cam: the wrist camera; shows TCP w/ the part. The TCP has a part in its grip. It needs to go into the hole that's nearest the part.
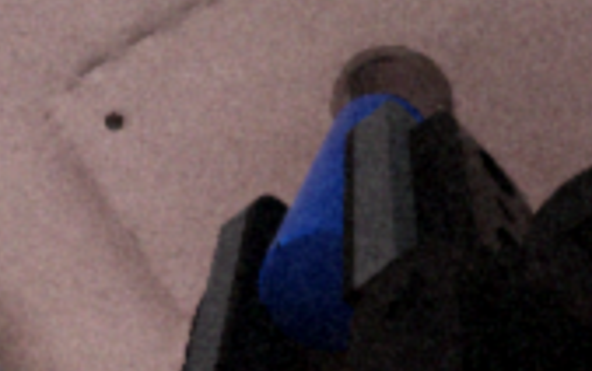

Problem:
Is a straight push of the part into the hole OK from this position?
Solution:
No. Tilt the part's tail end 3° to the right and 7° toward the top of the picture, pivoting on its leading end. Then guide it straight in.
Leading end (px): (381, 140)
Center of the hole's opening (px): (392, 107)
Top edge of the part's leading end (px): (379, 91)
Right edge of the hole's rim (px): (439, 107)
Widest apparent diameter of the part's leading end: 102 px
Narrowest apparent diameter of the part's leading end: 94 px
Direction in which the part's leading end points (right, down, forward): [0.10, -0.35, 0.93]
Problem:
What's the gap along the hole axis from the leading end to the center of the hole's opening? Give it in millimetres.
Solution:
Unclear when looking along the axis: roughly 12 to 31 mm. A look from the side would settle it.
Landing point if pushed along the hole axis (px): (390, 106)
